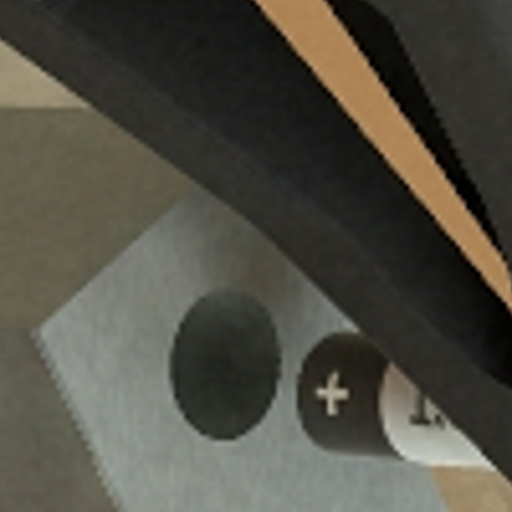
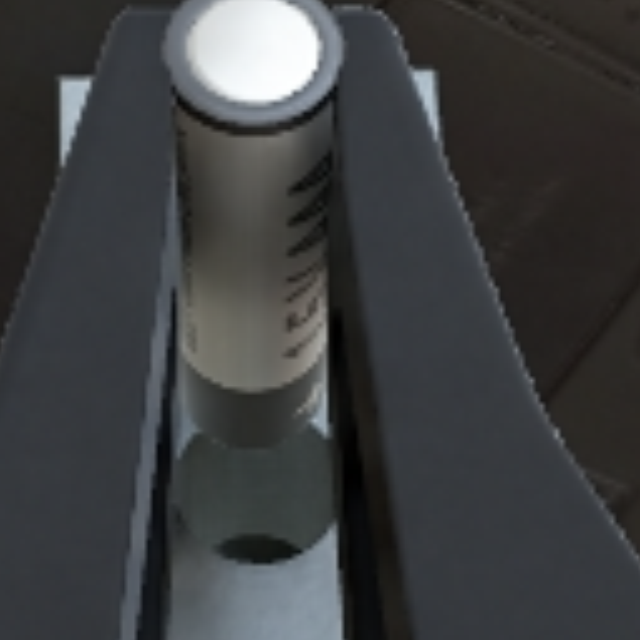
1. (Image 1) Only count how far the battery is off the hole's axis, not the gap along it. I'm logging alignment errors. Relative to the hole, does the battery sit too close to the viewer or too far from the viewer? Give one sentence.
It sits too far from the viewer.
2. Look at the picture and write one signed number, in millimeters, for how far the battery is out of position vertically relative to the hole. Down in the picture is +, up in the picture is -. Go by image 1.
+1.6 mm
